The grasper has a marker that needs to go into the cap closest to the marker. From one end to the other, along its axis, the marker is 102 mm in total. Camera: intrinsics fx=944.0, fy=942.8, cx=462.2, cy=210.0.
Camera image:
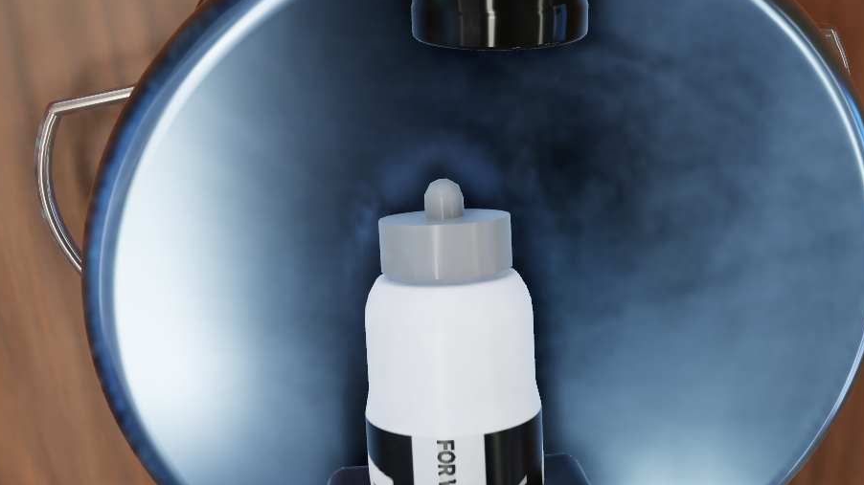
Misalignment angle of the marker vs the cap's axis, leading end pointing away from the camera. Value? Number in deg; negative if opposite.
+15
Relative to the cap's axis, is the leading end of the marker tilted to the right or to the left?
Left
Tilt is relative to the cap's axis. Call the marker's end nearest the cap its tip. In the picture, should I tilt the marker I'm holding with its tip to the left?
No
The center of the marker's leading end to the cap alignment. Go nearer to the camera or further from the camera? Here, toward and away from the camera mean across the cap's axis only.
Nearer
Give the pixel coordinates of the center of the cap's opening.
(499, 33)
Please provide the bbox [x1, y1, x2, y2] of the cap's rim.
[420, 20, 578, 49]
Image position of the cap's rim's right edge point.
(579, 32)
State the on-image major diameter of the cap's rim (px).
159 px
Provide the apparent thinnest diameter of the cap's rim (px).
29 px
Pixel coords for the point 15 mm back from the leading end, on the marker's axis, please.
(449, 329)
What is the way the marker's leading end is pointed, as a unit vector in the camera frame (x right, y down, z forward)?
[-0.05, -0.99, -0.11]
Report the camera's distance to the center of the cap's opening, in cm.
8.6 cm
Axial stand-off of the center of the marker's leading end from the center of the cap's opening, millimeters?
14 mm
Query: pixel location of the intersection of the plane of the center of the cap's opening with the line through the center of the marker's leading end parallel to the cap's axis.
(438, 30)
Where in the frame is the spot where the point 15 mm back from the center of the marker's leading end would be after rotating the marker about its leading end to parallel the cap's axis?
(446, 316)
